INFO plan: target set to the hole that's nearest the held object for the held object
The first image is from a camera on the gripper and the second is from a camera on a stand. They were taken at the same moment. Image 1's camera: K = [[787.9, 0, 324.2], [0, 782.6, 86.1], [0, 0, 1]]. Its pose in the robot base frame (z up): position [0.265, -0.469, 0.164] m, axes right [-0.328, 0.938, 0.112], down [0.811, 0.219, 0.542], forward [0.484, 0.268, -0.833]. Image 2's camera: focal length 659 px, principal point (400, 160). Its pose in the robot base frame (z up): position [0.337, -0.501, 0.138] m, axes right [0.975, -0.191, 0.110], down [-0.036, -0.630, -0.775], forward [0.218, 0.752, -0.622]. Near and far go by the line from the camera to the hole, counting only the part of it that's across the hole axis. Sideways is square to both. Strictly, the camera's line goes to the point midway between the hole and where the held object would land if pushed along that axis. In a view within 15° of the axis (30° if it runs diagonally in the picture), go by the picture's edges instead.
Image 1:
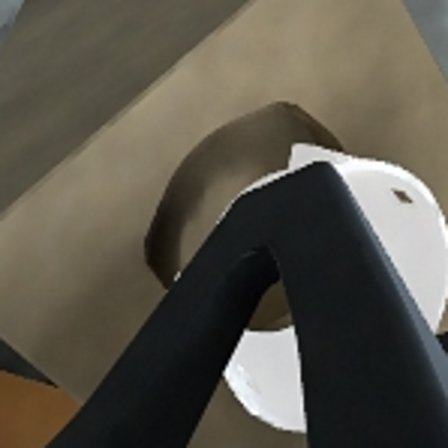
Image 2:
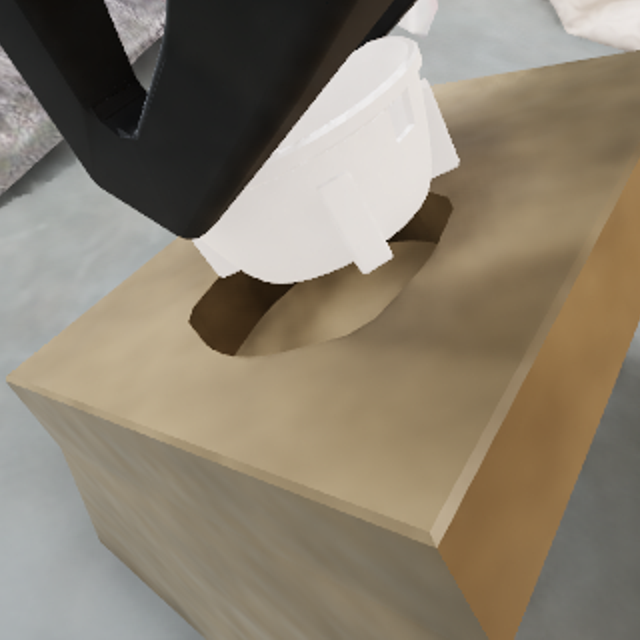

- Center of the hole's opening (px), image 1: (263, 221)
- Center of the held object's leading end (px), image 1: (283, 256)
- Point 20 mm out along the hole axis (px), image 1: (333, 269)
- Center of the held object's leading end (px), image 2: (339, 217)
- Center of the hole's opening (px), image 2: (320, 259)
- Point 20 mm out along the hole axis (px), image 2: (251, 131)
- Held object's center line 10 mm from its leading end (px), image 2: (305, 156)
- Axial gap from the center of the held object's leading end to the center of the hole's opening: 3.3 mm
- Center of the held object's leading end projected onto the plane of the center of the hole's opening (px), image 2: (349, 236)
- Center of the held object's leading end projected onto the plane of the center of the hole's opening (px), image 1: (272, 248)

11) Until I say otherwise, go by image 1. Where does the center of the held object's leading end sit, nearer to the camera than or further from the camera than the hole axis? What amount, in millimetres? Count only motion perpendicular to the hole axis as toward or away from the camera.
Further, 4.6 mm

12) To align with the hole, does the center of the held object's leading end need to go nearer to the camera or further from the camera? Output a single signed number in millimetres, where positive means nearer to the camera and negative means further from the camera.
+4.6

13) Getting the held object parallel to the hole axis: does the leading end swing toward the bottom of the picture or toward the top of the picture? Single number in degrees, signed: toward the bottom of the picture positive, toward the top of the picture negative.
-2

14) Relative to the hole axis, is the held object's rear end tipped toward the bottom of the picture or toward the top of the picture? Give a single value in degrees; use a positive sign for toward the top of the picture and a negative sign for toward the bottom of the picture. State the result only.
+2
